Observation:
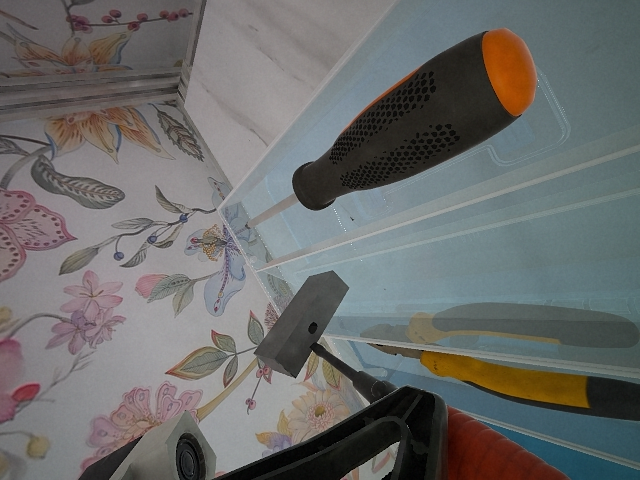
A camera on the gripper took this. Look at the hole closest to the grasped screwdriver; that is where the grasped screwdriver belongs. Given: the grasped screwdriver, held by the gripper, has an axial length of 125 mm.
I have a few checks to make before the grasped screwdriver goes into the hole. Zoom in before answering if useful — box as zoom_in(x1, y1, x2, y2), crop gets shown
zoom_in(270, 290, 370, 390)
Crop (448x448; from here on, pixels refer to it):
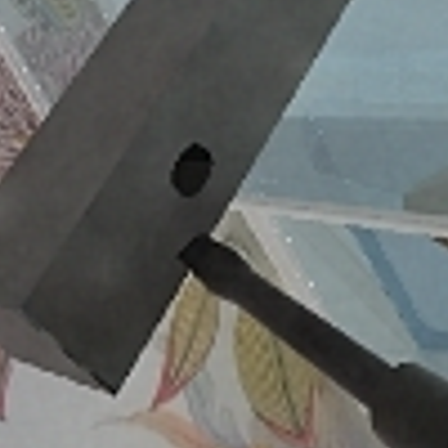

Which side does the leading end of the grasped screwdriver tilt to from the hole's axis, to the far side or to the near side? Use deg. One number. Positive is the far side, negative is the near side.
6

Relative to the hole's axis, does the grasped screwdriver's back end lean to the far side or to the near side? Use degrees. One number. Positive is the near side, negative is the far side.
6

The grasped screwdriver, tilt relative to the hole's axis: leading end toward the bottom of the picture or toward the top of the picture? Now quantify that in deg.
up, 12°

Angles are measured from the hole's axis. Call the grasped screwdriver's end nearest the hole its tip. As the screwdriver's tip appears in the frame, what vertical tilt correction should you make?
Tip tilted down

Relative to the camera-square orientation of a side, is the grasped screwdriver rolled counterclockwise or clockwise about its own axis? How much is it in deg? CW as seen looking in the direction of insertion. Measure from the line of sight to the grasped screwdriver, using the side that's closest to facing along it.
Can't tell exactly from this view: probably between 21° clockwise and 8° counterclockwise. I'd look again from closer, or from another side.

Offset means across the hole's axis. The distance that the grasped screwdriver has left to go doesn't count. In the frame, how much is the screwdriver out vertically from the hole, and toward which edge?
9.3 mm, toward the bottom edge

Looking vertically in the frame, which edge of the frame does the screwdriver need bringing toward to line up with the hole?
The top edge

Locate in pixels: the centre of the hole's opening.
[192, 170]

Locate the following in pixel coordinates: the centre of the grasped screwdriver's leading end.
[188, 245]

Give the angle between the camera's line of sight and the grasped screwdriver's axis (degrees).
29°

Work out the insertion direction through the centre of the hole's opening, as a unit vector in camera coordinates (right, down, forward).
[-0.55, 0.24, 0.80]

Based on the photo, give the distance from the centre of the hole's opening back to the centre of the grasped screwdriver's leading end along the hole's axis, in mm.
2.1 mm

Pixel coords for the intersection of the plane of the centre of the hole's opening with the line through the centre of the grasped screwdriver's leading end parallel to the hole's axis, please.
[179, 244]
